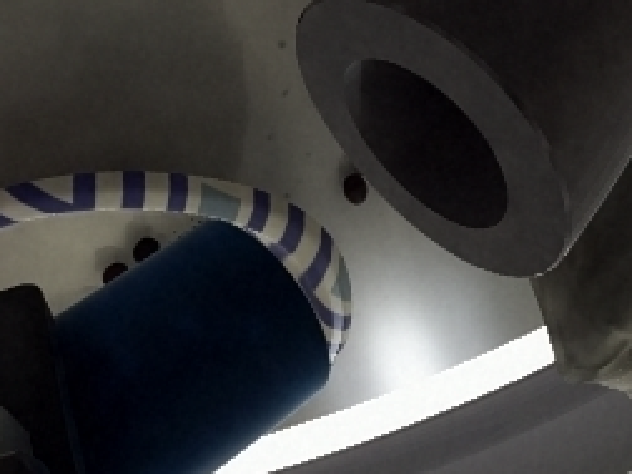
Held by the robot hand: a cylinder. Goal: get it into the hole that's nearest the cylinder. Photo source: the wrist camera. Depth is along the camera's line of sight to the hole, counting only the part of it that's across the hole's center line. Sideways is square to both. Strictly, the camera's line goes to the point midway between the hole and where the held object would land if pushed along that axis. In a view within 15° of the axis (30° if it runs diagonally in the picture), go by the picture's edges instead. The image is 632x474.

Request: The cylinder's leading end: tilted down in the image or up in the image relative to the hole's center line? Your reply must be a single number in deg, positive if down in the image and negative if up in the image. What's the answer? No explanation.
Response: 5

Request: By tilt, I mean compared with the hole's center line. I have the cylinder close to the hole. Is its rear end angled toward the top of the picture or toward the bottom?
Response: Top

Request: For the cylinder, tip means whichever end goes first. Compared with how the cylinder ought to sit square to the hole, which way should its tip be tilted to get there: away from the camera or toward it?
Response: Toward it

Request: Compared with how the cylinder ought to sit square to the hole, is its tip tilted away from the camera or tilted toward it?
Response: Away from the camera
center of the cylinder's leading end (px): (259, 307)
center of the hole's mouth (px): (421, 147)
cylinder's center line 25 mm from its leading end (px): (109, 412)
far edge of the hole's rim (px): (393, 177)
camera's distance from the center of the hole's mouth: 10.9 cm
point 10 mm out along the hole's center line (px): (379, 193)
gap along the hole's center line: 3.39 cm
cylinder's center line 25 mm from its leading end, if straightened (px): (119, 427)
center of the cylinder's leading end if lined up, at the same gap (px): (261, 309)
